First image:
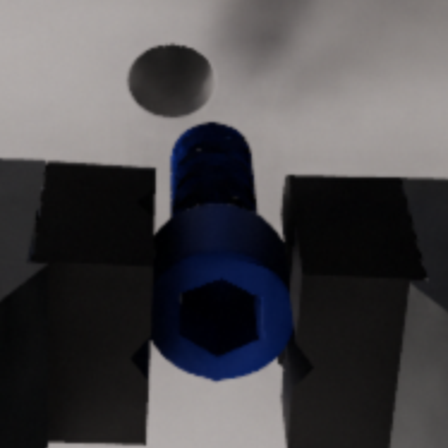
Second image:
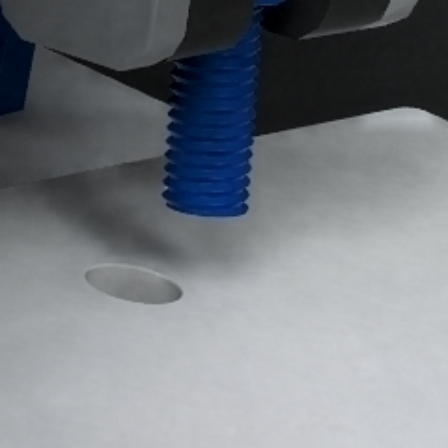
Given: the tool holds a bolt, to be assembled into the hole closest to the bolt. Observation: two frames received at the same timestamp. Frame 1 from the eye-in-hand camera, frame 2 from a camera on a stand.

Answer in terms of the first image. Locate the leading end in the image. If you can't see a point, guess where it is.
(211, 155)
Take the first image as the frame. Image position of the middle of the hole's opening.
(171, 81)
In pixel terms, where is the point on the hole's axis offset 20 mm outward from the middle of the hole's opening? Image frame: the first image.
(170, 201)
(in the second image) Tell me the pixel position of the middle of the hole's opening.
(133, 282)
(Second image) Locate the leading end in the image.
(204, 206)
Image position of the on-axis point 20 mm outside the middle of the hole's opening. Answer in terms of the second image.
(174, 82)
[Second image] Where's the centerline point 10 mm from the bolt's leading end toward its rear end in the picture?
(212, 101)
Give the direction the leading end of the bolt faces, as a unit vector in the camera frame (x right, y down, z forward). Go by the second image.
[-0.11, 0.94, 0.31]
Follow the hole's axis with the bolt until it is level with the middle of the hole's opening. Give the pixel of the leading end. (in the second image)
(187, 288)
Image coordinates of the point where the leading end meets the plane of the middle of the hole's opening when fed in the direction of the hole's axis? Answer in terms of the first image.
(209, 108)
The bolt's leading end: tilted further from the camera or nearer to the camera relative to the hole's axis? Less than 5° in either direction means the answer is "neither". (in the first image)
further
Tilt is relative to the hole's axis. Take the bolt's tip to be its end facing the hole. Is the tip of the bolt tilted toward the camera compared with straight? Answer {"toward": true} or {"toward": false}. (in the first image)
{"toward": false}
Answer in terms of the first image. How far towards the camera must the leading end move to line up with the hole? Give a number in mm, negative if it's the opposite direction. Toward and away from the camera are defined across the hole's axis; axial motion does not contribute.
+3.4
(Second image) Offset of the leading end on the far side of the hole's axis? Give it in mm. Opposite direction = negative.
+1.5
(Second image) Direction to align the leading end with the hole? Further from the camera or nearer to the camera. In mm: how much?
nearer, 1.5 mm
